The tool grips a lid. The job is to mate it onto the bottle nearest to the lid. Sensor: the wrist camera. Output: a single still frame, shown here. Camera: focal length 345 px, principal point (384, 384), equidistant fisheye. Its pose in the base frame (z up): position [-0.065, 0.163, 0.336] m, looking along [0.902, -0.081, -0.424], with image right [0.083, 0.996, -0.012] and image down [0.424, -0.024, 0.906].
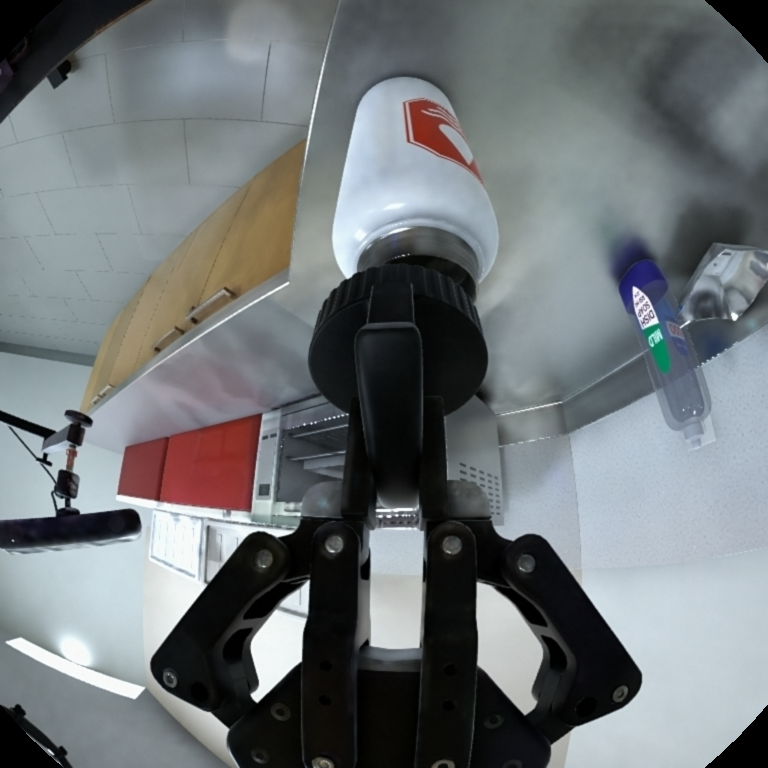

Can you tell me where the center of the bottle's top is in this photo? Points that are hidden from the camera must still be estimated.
(419, 296)

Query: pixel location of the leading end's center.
(398, 337)

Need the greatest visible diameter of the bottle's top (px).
120

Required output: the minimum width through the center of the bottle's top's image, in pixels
76

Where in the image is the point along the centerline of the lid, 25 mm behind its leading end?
(398, 379)

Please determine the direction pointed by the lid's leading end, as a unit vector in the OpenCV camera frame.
[0.03, -0.72, 0.69]

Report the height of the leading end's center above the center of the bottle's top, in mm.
26.6

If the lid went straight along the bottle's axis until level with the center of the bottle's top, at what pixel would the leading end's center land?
(397, 289)

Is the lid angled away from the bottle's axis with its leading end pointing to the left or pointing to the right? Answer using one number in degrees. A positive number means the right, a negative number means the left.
-0.4

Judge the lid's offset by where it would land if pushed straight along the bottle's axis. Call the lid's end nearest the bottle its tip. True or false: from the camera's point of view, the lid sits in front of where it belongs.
True

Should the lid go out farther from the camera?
Yes

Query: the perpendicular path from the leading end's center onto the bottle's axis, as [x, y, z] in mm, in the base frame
[6.2, 10.0, 0.0]

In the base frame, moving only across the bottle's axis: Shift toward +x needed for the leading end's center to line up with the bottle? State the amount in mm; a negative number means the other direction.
6.2

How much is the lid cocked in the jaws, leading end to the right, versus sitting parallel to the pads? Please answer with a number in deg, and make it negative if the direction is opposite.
-0.6

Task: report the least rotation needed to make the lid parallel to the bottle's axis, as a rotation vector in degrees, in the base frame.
[0, 18, 0]

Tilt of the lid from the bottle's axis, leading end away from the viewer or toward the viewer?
Away

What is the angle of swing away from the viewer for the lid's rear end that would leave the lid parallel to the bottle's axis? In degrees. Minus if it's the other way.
18.5

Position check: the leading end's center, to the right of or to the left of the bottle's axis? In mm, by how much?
10.0 mm left

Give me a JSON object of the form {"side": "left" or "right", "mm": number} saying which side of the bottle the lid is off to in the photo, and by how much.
{"side": "left", "mm": 10.0}
